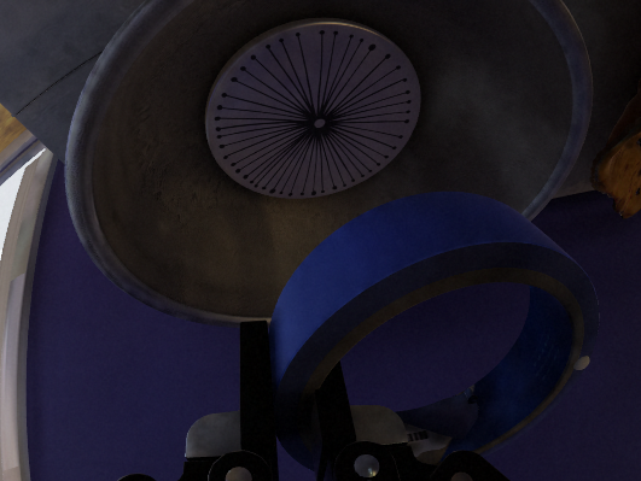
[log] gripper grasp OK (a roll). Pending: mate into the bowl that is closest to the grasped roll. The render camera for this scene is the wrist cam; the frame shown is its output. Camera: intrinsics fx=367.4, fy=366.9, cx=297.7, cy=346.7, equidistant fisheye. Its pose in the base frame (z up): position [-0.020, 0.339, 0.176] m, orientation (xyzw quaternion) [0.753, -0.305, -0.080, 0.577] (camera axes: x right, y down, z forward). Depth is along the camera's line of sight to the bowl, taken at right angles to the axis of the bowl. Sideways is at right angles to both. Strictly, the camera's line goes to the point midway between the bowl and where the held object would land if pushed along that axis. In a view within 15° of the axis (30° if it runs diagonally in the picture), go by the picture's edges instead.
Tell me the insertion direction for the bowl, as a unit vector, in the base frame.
[0.00, 0.00, -1.00]
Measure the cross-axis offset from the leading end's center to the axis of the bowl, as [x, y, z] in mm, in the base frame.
[-1.8, 0.6, 0.0]
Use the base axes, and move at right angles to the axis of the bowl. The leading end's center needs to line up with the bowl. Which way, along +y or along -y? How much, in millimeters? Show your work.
Move right ≈ -1.9 mm, along [0.98, -0.18, 0.00]
Move farther from the camera ≈ -0.2 mm, along [-0.18, -0.98, 0.00]
y: -1.9 × -0.18 + -0.2 × -0.98 = 0.5 mm
Final answer: +y, 0.5 mm
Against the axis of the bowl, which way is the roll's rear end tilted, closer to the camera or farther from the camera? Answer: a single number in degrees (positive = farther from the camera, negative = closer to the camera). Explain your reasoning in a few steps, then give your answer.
If it were straight, the roll would be seen about 76° from end-on
It's seen about 49° from end-on
Its rear end leans 76 - 49 = 27° closer to the camera, so its leading end points farther from the camera
Final answer: -27
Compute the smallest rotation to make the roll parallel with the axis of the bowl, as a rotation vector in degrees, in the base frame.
[26, -9, 0]
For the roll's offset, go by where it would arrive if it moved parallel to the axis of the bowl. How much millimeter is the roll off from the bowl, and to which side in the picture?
1.9 mm to the right
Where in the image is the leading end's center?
x=424, y=339
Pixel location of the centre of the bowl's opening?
x=365, y=208
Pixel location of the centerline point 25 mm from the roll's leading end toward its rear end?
x=453, y=404
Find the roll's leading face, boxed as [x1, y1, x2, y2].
[268, 191, 552, 427]
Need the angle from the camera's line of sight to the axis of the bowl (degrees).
54°
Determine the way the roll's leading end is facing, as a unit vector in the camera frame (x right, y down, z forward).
[-0.09, -0.70, 0.71]
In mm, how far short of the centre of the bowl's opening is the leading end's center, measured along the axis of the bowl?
52.2 mm
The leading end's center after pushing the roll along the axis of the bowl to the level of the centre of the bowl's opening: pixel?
x=370, y=207
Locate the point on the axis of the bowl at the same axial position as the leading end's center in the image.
x=418, y=341
